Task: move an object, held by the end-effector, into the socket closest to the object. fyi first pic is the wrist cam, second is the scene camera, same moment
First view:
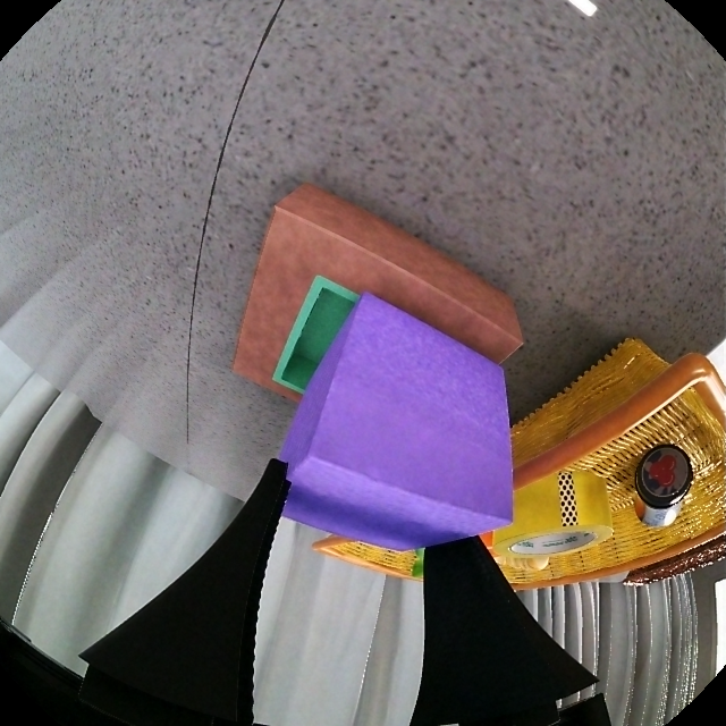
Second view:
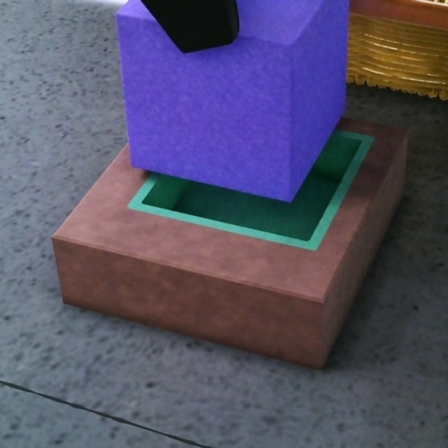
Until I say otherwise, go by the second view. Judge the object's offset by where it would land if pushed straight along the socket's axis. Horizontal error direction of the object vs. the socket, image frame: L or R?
L
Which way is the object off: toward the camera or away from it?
Away from the camera, 14.9 mm.
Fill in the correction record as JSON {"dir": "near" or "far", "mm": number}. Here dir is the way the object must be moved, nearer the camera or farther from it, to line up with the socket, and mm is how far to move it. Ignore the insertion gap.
{"dir": "near", "mm": 14.9}
